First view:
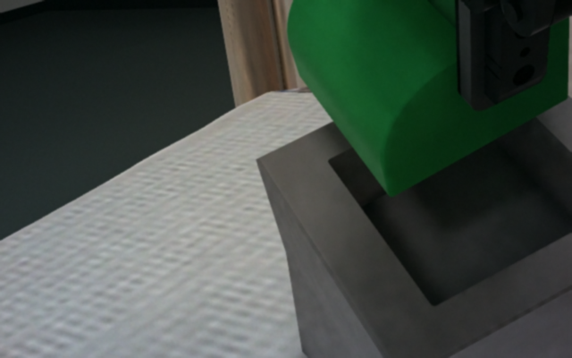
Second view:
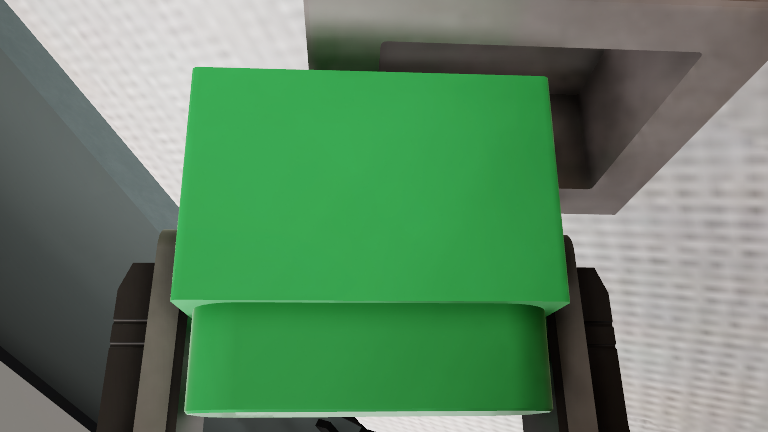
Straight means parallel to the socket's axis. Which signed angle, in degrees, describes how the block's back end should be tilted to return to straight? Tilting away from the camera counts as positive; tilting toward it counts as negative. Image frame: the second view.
-4.2°
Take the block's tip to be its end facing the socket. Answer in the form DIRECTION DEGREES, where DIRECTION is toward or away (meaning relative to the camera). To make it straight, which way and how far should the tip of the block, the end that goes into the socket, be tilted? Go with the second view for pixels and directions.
away 4.2
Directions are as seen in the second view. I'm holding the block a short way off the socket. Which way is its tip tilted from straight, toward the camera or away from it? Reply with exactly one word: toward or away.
toward
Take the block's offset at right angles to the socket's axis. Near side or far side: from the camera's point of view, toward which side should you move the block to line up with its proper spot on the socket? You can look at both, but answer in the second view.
Far side
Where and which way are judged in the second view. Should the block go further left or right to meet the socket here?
right
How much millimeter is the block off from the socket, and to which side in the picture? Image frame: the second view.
31.8 mm to the left
